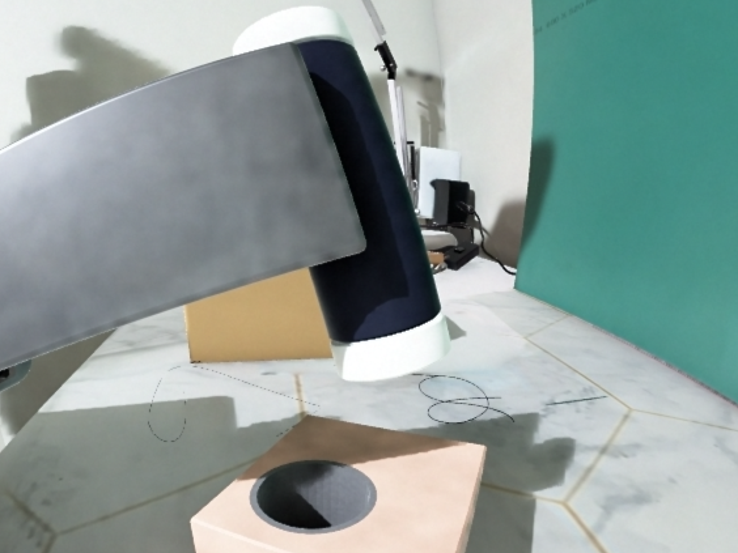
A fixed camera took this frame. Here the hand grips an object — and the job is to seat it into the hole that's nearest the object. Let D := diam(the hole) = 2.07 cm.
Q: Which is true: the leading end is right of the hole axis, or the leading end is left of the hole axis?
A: Right

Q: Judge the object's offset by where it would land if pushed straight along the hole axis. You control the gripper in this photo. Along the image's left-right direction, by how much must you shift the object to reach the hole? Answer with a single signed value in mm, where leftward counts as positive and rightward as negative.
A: +13.7 mm

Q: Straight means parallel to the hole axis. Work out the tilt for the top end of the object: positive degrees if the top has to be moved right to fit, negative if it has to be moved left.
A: +15°

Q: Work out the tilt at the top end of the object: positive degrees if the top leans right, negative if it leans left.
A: -15°

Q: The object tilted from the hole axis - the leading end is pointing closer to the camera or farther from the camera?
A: Closer
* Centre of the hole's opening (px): (313,493)
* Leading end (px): (394,361)
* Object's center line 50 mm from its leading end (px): (302,70)
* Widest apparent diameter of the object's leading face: 116 px
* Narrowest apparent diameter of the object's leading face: 30 px
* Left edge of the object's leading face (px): (338,375)
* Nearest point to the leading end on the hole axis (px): (310,365)
